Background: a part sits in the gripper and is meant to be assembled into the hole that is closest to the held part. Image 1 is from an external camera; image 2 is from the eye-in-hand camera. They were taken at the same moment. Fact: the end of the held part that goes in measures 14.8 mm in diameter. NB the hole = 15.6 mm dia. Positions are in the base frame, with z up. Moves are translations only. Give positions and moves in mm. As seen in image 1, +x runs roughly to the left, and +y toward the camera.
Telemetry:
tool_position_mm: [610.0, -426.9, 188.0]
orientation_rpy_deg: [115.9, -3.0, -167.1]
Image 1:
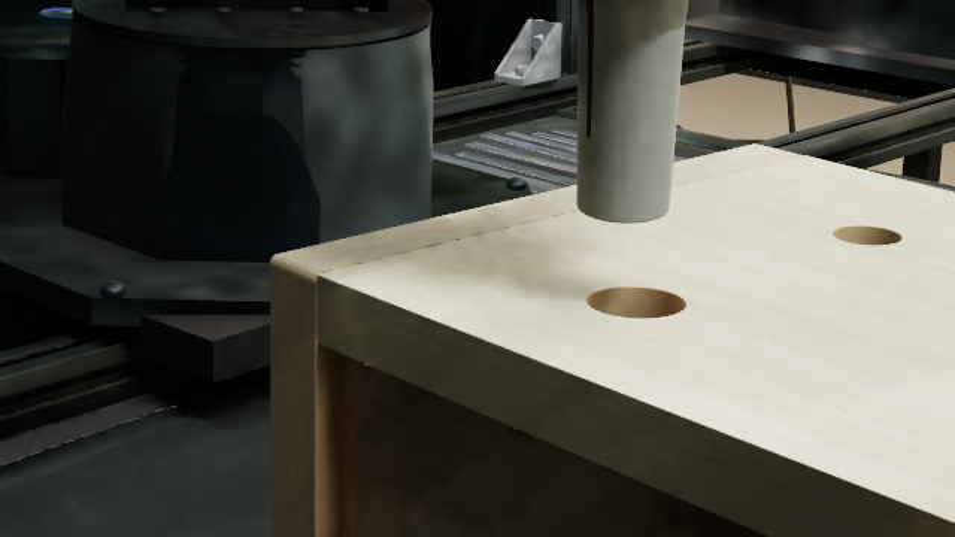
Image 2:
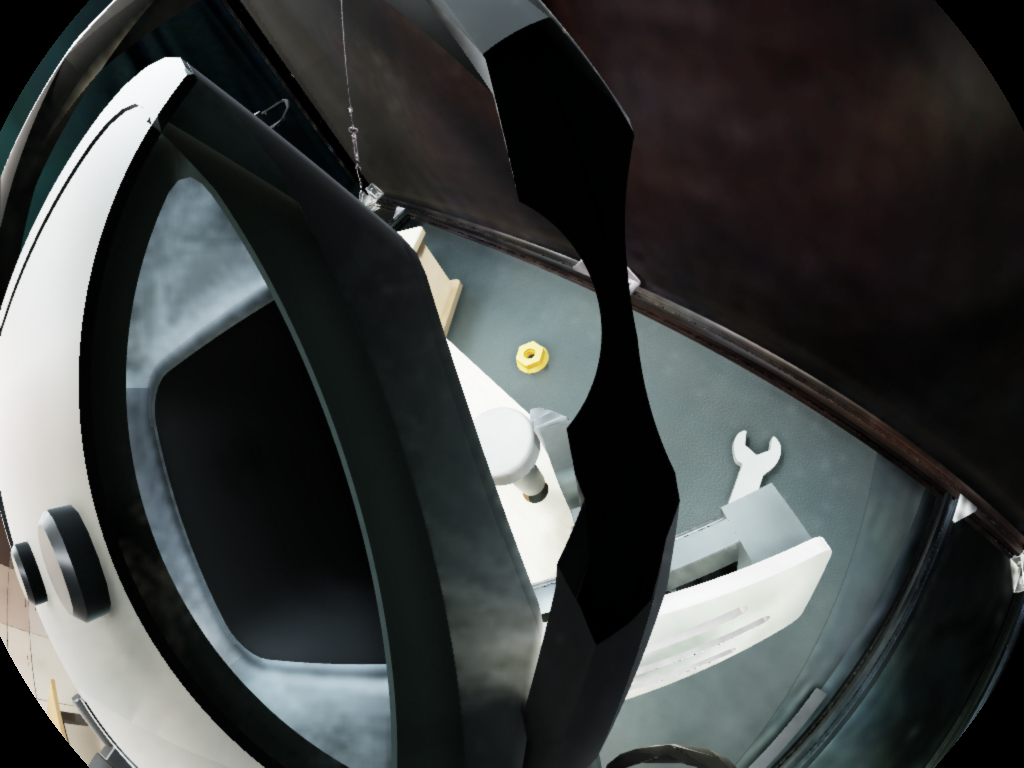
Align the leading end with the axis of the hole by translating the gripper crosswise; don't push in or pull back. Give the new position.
[607.3, -426.6, 188.0]

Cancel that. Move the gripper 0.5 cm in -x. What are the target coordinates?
[605.0, -426.9, 188.0]
